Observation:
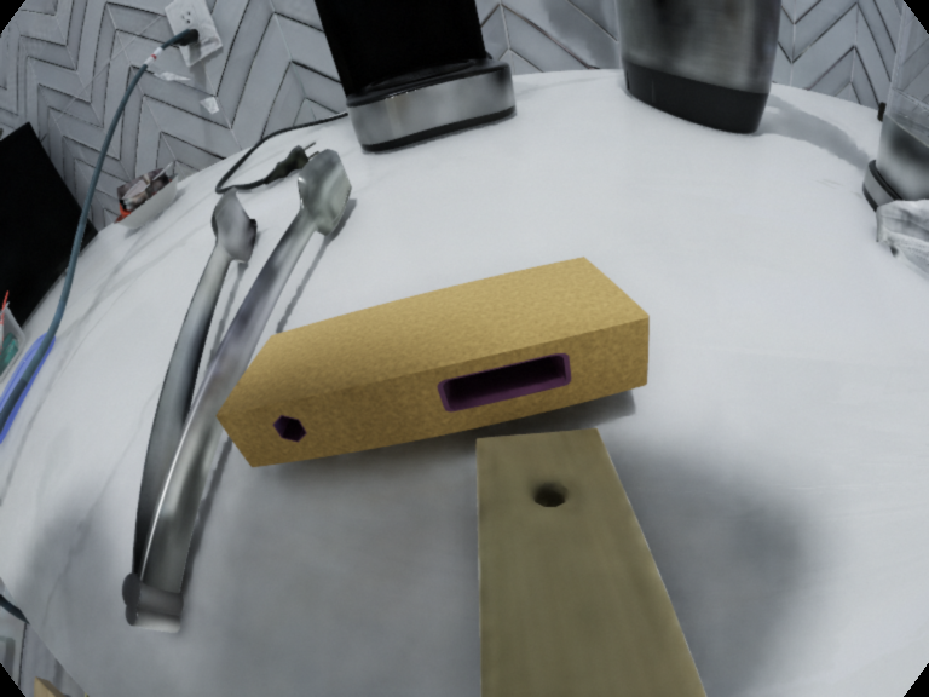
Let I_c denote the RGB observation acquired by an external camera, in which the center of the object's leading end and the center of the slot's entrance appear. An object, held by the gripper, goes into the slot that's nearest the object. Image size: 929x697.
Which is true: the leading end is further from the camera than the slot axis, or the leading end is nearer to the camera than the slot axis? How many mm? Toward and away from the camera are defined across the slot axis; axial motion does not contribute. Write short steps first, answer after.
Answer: Leading end at (538, 443), slot at (505, 383)
Gap along the axis ≈ 12.5 mm
Pushed straight in, it lands at (526, 406)
Its miss has a component of 27.7 px further from the camera
Scale that way ≈ 3.51 px/mm
Offset = 27.7 / 3.51 = 7.9 mm
Final answer: further, 7.9 mm

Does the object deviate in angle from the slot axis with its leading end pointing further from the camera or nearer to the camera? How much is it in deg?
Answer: further, 14 degrees

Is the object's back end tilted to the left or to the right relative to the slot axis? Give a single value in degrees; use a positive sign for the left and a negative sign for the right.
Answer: 2

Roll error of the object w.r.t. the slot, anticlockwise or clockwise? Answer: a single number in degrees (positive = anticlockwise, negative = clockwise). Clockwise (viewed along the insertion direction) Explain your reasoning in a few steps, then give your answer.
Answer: Across its leading end, its midline runs from (476, 447) to (597, 438)
Matched to the slot, that would run from (478, 455) to (597, 430)
So it's rolled about 9° clockwise
Final answer: -9

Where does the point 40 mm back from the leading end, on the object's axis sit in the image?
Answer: (577, 606)

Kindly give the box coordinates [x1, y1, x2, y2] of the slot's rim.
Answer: [441, 353, 566, 411]

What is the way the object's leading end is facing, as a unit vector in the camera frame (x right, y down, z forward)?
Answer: [0.04, -0.29, 0.96]

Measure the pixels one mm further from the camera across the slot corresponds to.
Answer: 3.7

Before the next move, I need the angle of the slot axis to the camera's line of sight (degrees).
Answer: 36 degrees

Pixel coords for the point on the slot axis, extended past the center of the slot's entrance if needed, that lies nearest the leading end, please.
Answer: (515, 420)

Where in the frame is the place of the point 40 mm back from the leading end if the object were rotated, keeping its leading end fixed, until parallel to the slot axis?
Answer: (591, 632)
